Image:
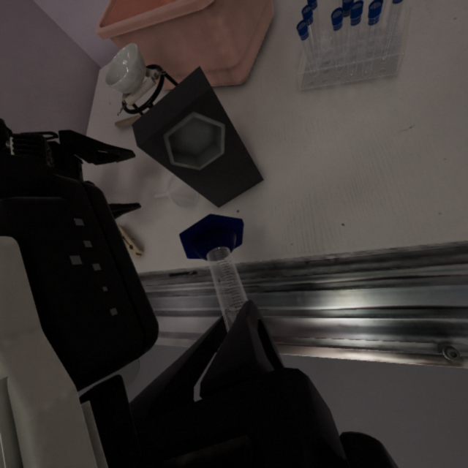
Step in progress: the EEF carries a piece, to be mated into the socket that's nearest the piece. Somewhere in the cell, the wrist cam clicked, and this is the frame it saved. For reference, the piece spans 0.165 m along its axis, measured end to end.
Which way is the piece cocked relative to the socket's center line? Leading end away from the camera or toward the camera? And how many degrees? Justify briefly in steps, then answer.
If it were straight, the piece would be seen about 65° from end-on
It's seen about 55° from end-on
Its back end leans 65 - 55 = 10° toward the camera, so its leading end points away from the camera
So: Away, 10 degrees
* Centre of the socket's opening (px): (196, 145)
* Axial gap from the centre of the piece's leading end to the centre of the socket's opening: 109.3 mm
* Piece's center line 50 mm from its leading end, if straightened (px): (233, 293)
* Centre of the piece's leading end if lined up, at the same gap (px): (232, 230)
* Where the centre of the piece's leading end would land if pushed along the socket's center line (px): (180, 149)
